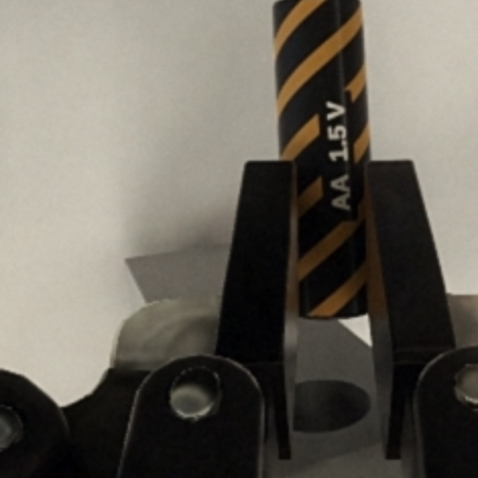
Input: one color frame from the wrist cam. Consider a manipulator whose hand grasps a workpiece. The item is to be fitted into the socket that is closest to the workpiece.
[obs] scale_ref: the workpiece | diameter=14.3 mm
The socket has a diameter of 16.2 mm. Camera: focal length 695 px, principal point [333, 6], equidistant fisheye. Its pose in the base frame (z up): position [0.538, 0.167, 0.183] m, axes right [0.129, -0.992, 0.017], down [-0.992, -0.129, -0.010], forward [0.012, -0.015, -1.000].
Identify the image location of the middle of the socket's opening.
[319, 404]
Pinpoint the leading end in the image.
[333, 310]
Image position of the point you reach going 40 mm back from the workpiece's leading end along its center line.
[319, 56]
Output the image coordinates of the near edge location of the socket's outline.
[320, 432]
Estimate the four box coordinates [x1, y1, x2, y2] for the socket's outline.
[267, 379, 371, 432]
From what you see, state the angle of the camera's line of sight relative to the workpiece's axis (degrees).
76 deg
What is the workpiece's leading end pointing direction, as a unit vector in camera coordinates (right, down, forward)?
[0.06, 0.98, -0.19]
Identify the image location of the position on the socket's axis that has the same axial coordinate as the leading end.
[312, 324]
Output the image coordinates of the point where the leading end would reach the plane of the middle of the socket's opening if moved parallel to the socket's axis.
[339, 387]
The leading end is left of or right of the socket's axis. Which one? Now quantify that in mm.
right, 3 mm
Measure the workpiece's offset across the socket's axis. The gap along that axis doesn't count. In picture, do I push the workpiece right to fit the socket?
No
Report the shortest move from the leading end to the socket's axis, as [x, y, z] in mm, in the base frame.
[-0.6, 3.2, 4.9]
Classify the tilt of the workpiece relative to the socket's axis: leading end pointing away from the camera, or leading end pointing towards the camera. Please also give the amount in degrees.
towards, 11 deg
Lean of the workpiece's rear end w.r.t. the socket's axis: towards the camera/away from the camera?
away
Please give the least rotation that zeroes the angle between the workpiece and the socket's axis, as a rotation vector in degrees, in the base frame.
[2, -10, 1]
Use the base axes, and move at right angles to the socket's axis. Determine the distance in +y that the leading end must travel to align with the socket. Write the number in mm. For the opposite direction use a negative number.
3
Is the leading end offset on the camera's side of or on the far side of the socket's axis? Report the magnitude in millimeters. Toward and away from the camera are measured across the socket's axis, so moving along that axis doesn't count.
far side, 5 mm
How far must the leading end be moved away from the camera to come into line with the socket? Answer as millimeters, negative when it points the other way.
-5
